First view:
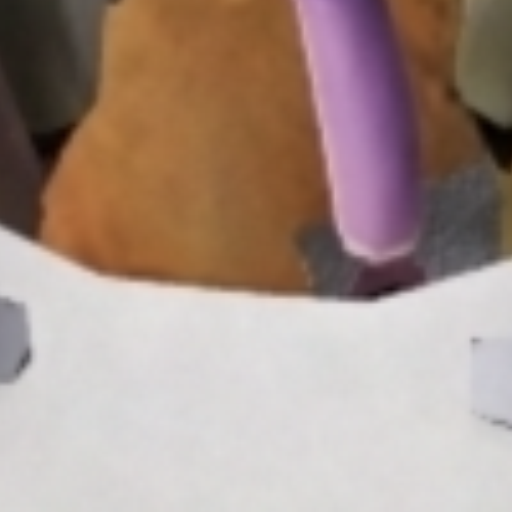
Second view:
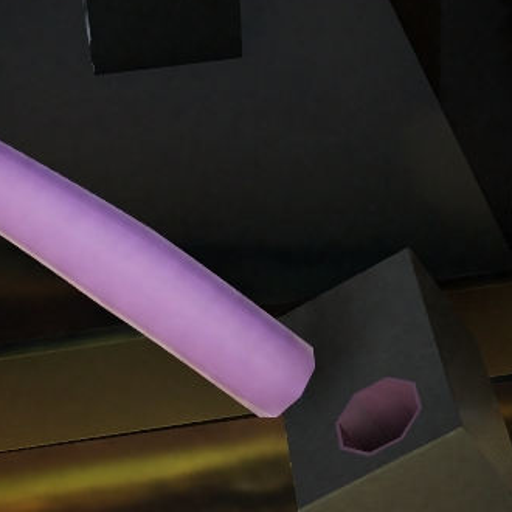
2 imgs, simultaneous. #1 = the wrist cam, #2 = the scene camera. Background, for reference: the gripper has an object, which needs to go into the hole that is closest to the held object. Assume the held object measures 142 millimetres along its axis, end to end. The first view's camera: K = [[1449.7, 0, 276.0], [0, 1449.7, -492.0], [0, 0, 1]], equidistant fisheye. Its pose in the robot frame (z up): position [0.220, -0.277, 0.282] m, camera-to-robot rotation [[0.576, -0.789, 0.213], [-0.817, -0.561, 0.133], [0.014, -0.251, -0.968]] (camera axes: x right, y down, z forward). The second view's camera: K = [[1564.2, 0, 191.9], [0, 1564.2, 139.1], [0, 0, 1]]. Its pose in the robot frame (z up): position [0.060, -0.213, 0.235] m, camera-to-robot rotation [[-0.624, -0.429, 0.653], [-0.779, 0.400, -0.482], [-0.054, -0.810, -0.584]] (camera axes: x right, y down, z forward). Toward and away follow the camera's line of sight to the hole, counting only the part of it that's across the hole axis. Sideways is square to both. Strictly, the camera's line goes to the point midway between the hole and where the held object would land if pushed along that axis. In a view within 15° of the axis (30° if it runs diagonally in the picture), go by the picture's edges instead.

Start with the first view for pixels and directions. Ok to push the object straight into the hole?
No. Swing the object's tail end 15.3 deg down in the image, pivoting on its leading end. Move the object 0.001 m right and 0.009 m down in the image. Then slide it straight in.
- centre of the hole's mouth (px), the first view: (392, 298)
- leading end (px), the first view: (381, 225)
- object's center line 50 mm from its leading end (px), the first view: (357, 17)
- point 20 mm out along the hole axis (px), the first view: (388, 268)
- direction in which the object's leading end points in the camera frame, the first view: [0.11, 0.86, 0.51]
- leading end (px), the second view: (286, 382)
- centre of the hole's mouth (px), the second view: (377, 415)
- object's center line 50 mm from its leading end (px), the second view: (24, 189)
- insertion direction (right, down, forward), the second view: [0.55, 0.70, 0.46]
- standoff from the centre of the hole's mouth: 0.012 m
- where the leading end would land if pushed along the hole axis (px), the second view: (327, 432)
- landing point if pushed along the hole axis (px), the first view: (384, 245)
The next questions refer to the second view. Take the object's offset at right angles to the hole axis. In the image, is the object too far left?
Yes
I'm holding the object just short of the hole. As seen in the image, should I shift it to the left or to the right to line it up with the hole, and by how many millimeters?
To the right, 7 mm
